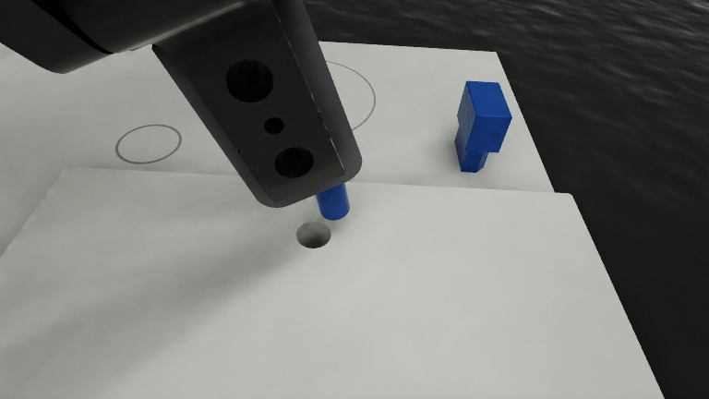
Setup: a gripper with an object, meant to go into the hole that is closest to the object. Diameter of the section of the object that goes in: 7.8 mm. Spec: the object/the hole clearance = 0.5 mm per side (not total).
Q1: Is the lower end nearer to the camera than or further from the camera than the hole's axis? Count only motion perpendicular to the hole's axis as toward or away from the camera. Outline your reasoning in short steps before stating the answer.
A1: Lower end at (335, 209), hole at (313, 233)
Gap along the axis ≈ 5.3 mm
Pushed straight in, it lands at (334, 222)
Its miss has a component of 11.2 px further from the camera
Scale that way ≈ 2.93 px/mm
Offset = 11.2 / 2.93 = 3.8 mm
Answer: Further
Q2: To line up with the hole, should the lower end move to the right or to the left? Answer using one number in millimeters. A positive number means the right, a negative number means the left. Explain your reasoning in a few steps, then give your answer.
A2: Lower end at (335, 209), hole at (313, 233)
Gap along the axis ≈ 5.3 mm
Pushed straight in, it lands at (334, 222)
Its miss has a component of 21.2 px to the right
Scale that way ≈ 3.79 px/mm
Offset = 21.2 / 3.79 = 5.6 mm
Answer: -5.6
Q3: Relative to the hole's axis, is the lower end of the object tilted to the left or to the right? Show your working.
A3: Lower end at (335, 209)
10 mm back along its center line: (328, 184)
If it were straight, that would be at (336, 181)
The difference has a component of 7.3 px to the left
At about 4.15 px/mm, that's 7.3 / 4.15 = 1.8 mm
Its rear end leans asin(1.8 / 10) = 10° that way, so its lower end points to the right
Answer: Right
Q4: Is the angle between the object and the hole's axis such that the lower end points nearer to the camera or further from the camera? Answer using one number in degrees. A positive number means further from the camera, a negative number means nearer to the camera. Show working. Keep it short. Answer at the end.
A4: If it were straight, the object would be seen about 42° from end-on
It's seen about 39° from end-on
Its rear end leans 42 - 39 = 3° nearer to the camera, so its lower end points further from the camera
Answer: 3
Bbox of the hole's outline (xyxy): [296, 221, 330, 247]
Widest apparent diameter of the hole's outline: 34 px
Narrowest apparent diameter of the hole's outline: 26 px
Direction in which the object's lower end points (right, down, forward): [0.12, 0.63, 0.77]
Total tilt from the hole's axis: 11°
